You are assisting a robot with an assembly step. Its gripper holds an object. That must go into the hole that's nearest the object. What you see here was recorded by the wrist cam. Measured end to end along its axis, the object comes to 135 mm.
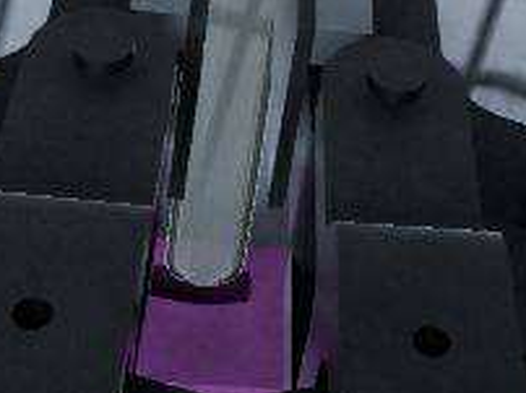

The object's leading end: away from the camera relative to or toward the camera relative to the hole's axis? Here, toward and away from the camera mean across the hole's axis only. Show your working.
Leading end at [201, 284], hole at [199, 285]
Gap along the axis ≈ 3.4 mm
Pushed straight in, it lands at [199, 299]
Its miss has a component of 13.4 px toward the camera
Scale that way ≈ 6.1 px/mm
Offset = 13.4 / 6.1 = 2.2 mm
Answer: toward
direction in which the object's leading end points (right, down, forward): [-0.18, 0.78, 0.60]
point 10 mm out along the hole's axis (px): [205, 239]
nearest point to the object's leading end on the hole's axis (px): [201, 270]
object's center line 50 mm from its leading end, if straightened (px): [238, 20]
